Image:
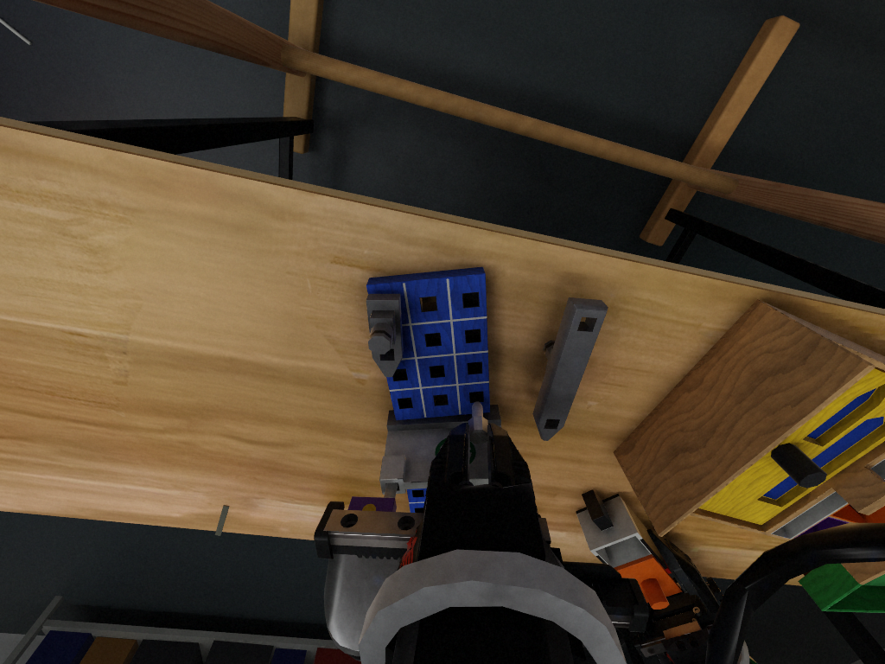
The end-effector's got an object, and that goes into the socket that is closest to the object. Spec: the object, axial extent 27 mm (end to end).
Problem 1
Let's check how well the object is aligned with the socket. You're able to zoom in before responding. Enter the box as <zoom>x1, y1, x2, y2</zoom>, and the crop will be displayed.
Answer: <zoom>440, 370, 540, 470</zoom>
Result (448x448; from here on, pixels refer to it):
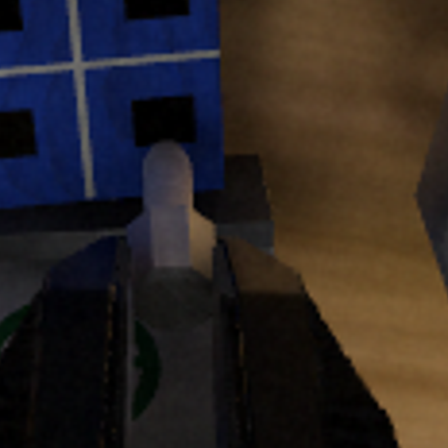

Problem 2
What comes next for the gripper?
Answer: Tilt the object's back end 4° right, pivoting on its leading end. Move the object 2 mm towards the camera. Then slide it straight in.

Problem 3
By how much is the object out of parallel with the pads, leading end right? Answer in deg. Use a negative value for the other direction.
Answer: -2
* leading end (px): [166, 149]
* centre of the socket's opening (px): [164, 120]
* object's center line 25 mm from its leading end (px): [173, 292]
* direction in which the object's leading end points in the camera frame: [0.05, -0.53, 0.85]
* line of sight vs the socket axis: 42°
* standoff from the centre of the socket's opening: 3 mm
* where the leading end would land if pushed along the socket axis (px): [163, 134]
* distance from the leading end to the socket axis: 2 mm
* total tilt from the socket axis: 4°
